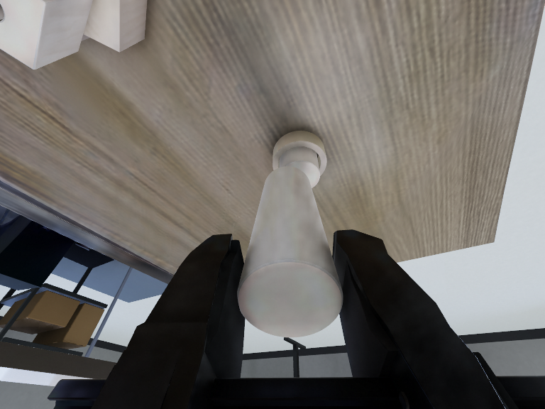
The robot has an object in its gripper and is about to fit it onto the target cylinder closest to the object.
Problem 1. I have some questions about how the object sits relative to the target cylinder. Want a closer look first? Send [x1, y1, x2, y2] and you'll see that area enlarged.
[120, 80, 430, 390]
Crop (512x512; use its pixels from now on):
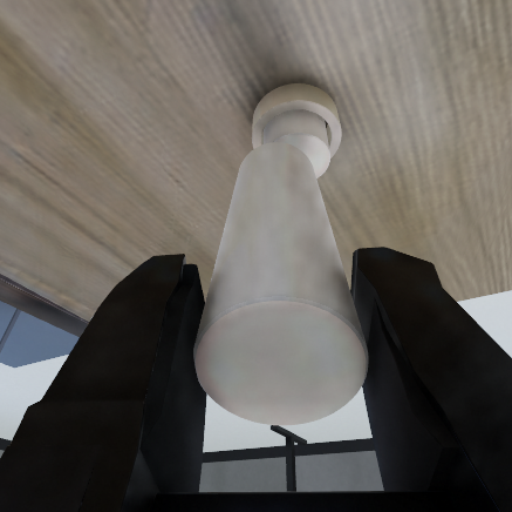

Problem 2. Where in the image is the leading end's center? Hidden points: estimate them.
(276, 179)

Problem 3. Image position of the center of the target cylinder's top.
(296, 161)

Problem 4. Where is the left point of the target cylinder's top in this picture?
(262, 163)

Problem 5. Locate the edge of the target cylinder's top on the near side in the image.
(296, 133)

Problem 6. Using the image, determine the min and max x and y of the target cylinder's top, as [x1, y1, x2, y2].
[263, 133, 331, 185]

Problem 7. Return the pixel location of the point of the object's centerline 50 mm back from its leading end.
(278, 246)

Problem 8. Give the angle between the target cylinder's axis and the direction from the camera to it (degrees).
40°

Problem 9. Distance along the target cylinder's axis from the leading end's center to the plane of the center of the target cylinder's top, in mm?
18.0 mm

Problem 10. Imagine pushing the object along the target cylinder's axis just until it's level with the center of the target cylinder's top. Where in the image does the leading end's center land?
(275, 150)

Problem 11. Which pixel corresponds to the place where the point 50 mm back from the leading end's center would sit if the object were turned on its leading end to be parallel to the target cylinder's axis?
(278, 295)

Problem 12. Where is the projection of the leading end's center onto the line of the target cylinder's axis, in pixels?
(298, 190)

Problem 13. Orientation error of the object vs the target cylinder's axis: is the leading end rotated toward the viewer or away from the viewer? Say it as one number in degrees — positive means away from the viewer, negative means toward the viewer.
+22

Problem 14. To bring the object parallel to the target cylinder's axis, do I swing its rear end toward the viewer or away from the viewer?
Away

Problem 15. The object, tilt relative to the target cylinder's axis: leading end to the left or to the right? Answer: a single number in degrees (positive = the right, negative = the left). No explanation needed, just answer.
-1

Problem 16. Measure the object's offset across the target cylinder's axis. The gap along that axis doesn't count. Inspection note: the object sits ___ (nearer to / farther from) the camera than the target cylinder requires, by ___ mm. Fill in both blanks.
Nearer to, 6.6 mm

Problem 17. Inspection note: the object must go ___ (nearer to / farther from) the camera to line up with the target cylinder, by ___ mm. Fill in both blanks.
Farther from, 6.6 mm
